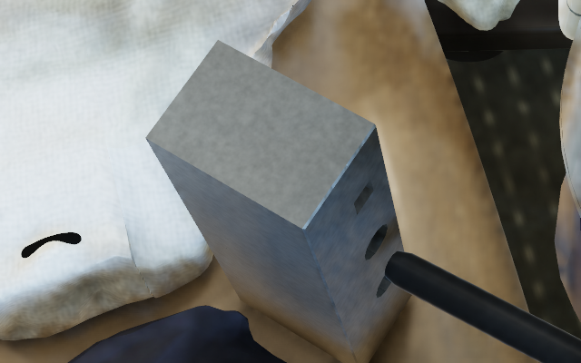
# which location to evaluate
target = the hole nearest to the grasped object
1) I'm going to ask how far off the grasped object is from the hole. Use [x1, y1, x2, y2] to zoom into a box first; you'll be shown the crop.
[290, 153, 500, 363]
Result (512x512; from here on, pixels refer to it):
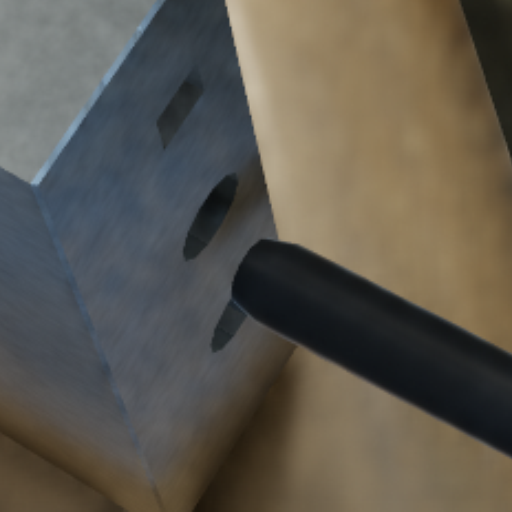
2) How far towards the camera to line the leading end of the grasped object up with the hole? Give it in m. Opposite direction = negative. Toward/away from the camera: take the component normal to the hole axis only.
-0.0036
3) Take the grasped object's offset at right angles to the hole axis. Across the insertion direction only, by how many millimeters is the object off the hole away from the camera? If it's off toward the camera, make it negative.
-3.6 mm
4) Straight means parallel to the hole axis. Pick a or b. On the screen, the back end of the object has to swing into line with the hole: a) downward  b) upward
a
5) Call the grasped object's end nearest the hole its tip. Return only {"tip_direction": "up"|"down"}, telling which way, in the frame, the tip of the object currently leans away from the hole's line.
{"tip_direction": "down"}
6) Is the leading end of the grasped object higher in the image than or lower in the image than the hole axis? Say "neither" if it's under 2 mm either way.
lower
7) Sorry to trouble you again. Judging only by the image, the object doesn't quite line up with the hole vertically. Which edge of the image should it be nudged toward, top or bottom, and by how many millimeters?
Top, 3.2 mm
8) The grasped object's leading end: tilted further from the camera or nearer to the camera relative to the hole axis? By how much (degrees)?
further, 7 deg
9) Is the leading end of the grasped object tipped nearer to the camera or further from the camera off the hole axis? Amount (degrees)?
further, 7 deg
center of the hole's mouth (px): x=210, y=217
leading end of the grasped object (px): x=251, y=270
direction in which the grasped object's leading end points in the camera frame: [-0.80, -0.40, 0.45]
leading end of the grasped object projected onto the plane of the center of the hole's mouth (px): x=191, y=235
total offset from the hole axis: 0.0048 m
